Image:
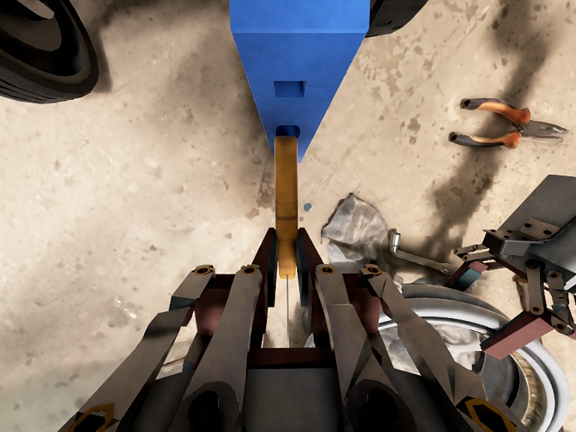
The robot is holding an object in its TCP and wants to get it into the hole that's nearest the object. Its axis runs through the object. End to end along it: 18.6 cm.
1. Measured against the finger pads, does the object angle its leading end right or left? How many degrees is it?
Left, 1 degree
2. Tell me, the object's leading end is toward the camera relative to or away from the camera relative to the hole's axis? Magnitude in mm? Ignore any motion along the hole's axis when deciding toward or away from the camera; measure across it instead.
Can't tell exactly from this view: probably between 8.0 mm toward and 3.0 mm away. I'd look again from closer, or from another side.
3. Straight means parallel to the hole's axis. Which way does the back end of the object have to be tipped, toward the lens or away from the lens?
Away from the lens
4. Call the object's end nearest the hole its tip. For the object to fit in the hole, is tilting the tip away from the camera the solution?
No
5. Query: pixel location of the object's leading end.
(285, 138)
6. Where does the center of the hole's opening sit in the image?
(287, 134)
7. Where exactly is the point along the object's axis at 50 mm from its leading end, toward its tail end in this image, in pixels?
(286, 206)
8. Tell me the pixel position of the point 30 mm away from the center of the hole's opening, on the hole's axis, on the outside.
(288, 174)
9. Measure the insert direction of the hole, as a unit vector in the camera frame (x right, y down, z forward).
[-0.01, -0.99, -0.13]
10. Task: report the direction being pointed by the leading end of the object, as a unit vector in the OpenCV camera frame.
[-0.01, -1.00, -0.03]
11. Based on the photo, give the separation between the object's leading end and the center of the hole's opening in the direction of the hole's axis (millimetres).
4.2 mm
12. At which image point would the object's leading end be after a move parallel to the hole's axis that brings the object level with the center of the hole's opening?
(285, 132)
